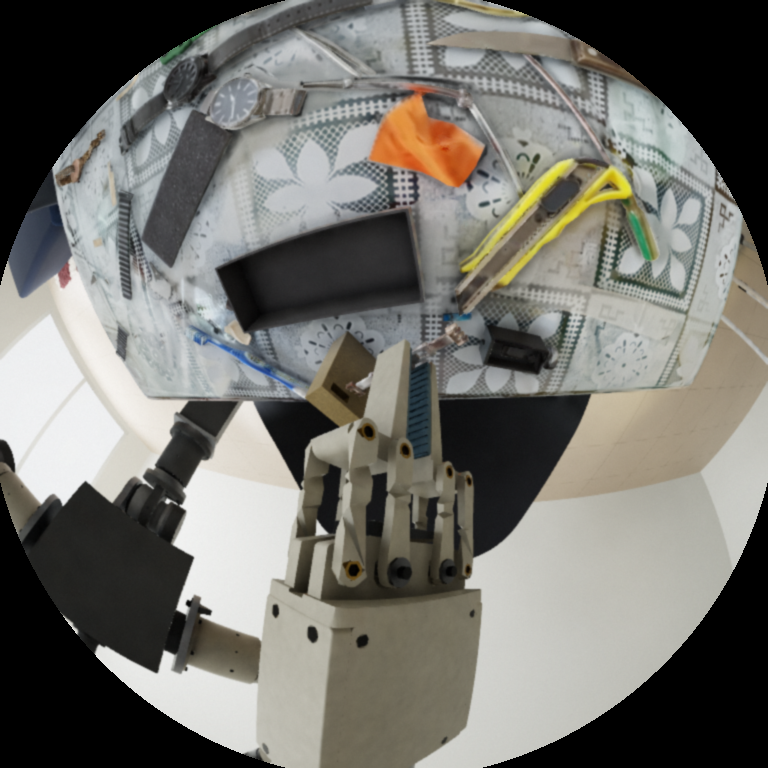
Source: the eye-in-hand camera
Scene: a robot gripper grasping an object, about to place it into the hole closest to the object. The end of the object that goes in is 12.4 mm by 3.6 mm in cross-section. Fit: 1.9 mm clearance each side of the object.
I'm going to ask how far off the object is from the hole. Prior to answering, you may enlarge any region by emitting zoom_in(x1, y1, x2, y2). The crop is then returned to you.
zoom_in(320, 340, 420, 440)
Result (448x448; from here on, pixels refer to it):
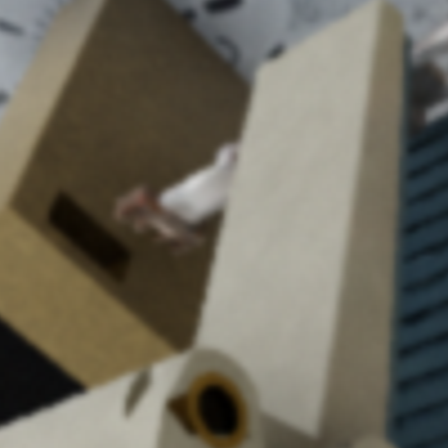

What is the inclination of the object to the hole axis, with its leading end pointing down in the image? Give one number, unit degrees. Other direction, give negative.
-1

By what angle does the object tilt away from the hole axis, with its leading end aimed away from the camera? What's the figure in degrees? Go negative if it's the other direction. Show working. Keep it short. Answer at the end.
If it were straight, the object would be seen about 53° from end-on
It's seen about 48° from end-on
Its back end leans 53 - 48 = 5° closer to the camera, so its leading end points farther from the camera
Answer: 5

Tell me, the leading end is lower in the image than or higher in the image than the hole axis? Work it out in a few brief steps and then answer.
Leading end at (147, 228), hole at (90, 237)
Gap along the axis ≈ 11.5 mm
Pushed straight in, it lands at (94, 259)
Its miss has a component of 20.7 px down in the image
Scale that way ≈ 6.57 px/mm
Offset = 20.7 / 6.57 = 3.2 mm
Answer: Lower
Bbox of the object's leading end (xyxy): [113, 199, 179, 255]
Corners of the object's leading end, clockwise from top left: (116, 199), (179, 236), (177, 255), (113, 218)
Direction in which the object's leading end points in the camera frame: [-0.73, 0.37, 0.58]
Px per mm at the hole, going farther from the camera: 4.1
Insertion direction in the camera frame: [-0.75, 0.42, 0.50]
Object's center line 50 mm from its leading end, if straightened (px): (424, 64)
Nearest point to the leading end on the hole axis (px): (142, 205)
